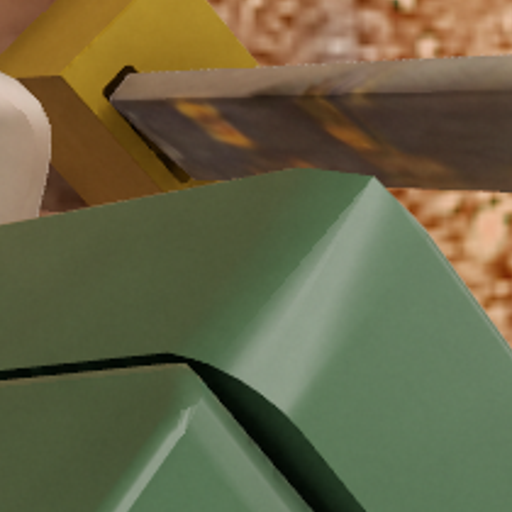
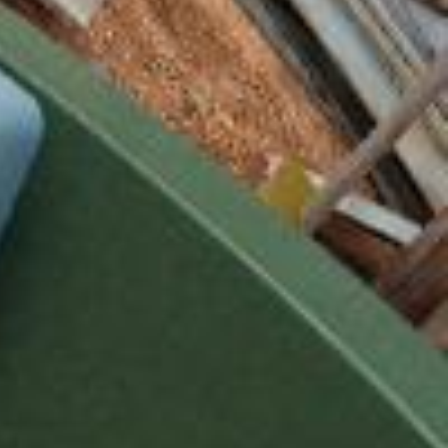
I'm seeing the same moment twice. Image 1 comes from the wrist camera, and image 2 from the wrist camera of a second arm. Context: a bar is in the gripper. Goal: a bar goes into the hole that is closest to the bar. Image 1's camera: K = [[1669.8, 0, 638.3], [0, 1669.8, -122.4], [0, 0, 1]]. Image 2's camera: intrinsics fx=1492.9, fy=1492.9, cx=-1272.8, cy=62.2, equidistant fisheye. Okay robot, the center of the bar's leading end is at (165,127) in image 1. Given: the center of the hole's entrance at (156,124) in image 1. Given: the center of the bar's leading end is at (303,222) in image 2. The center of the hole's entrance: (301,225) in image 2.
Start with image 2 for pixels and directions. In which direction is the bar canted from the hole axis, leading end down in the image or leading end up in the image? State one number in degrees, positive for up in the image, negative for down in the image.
1
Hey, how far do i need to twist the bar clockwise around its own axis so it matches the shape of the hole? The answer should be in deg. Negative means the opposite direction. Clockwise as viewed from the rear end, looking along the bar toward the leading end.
6
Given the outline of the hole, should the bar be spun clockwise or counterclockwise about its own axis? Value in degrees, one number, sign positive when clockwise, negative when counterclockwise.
6
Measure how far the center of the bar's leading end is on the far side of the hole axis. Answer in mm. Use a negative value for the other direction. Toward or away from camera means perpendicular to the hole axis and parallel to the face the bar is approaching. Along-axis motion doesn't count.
1
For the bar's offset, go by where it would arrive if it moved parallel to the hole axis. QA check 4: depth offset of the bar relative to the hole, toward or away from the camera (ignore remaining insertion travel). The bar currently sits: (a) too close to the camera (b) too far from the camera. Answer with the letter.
b
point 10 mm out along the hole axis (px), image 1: (189,124)
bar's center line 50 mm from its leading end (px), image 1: (344,126)
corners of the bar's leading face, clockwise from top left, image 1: (131,70), (219,152), (197,182), (107,100)
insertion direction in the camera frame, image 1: [-0.72, 0.11, 0.69]
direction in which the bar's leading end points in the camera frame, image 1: [-0.70, 0.11, 0.70]
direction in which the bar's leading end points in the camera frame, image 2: [-0.06, 0.66, 0.75]
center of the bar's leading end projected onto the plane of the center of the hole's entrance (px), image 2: (301,224)
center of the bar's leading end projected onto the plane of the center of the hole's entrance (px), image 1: (159,127)
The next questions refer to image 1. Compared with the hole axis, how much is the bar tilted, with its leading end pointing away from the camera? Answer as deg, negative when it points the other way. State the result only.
1
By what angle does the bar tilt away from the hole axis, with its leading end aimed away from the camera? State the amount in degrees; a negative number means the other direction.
1
